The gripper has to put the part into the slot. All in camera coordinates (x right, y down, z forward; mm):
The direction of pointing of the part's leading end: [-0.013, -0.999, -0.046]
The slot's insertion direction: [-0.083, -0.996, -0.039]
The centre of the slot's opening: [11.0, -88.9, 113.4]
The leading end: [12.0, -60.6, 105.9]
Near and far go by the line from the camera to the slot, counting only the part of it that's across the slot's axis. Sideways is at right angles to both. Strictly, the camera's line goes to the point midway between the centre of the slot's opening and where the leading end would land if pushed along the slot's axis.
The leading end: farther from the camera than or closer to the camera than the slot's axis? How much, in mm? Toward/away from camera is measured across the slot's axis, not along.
8.7 mm closer

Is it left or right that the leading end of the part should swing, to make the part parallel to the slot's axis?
Left

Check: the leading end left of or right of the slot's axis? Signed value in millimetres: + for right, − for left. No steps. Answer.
0.0
